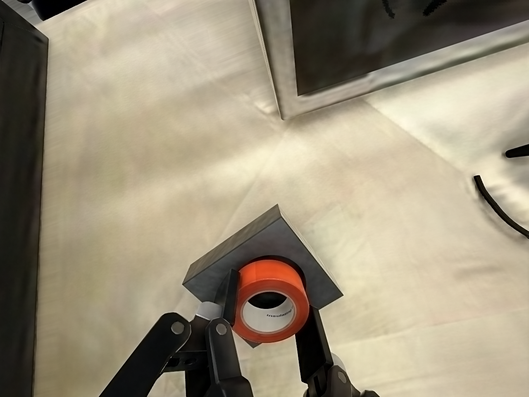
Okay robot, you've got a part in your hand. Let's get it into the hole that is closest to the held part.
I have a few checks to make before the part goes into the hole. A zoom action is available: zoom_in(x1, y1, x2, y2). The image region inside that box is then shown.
zoom_in(200, 190, 370, 360)
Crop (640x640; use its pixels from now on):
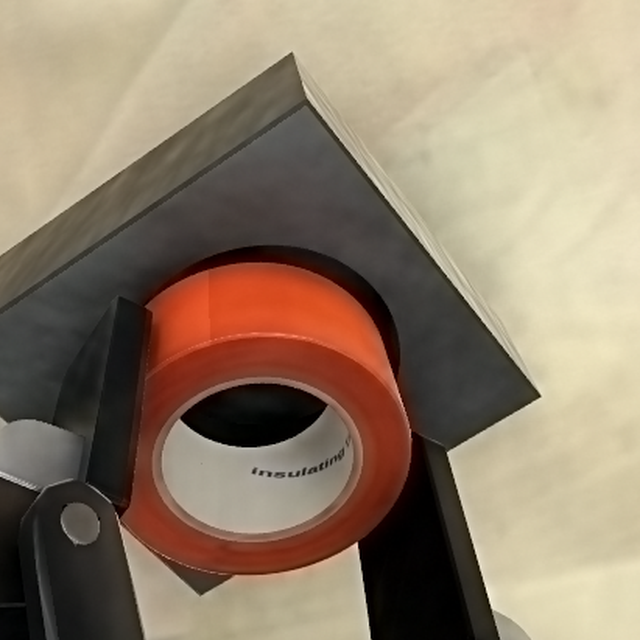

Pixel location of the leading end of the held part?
[250, 379]

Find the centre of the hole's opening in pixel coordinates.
[264, 364]

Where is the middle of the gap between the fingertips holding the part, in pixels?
[253, 391]

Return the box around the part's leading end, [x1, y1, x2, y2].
[111, 261, 385, 484]

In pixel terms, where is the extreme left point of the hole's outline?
[125, 378]

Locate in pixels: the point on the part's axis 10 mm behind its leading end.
[254, 419]

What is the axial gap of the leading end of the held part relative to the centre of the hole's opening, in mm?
3.9

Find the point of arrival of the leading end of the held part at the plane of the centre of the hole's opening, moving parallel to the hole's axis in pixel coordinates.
[249, 364]

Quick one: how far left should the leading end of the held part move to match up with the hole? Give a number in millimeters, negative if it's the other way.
-2.9

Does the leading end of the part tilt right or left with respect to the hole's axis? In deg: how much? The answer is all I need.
1° left

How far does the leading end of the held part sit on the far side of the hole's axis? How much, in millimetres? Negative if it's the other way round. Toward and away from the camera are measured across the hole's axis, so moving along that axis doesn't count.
-0.3

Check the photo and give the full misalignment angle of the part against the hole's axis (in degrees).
1
